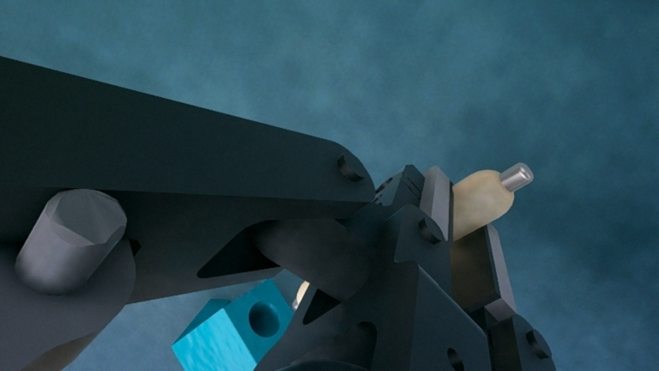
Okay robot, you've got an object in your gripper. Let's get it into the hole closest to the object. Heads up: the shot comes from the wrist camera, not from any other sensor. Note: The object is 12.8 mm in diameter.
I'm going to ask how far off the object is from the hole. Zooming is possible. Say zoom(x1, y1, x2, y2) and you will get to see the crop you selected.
zoom(230, 261, 340, 371)
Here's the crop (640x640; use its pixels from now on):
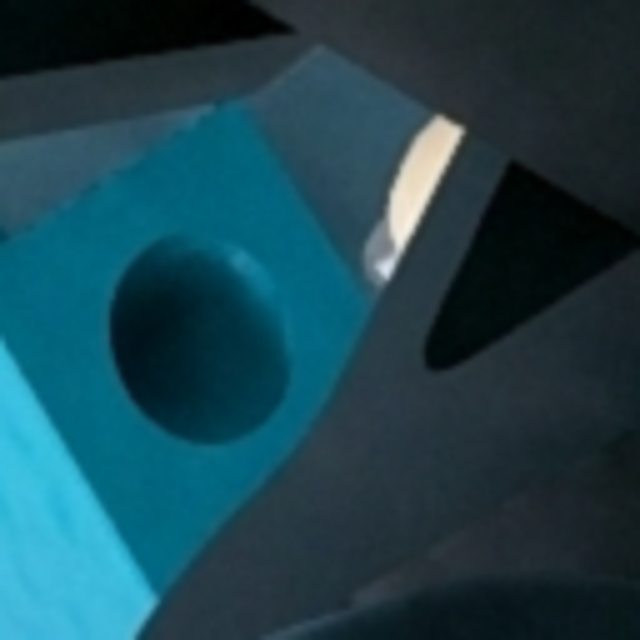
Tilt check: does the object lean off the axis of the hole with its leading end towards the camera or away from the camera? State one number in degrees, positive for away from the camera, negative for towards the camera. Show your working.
Leading end at (381, 264)
10 mm back along its center line: (467, 214)
If it were straight, that would be at (466, 214)
The difference has a component of 1.1 px away from the camera
At about 11.91 px/mm, that's 1.1 / 11.91 = 0.1 mm
Its back end leans asin(0.1 / 10) = 1° that way, so its leading end points towards the camera
=> -1
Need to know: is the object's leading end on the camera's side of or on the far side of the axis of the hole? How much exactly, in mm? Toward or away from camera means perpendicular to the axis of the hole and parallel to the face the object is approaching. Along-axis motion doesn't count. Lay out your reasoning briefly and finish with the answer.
Leading end at (381, 264), hole at (203, 335)
Gap along the axis ≈ 12.4 mm
Pushed straight in, it lands at (284, 321)
Its miss has a component of 78.4 px away from the camera
Scale that way ≈ 12.28 px/mm
Offset = 78.4 / 12.28 = 6.4 mm
=> 6.4 mm to the far side
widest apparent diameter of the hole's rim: 215 px
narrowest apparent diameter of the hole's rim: 180 px
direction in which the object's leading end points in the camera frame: [-0.61, 0.52, 0.60]
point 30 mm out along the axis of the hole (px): (452, 183)
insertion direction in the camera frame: [-0.60, 0.52, 0.60]
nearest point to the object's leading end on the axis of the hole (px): (299, 277)
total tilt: 1°
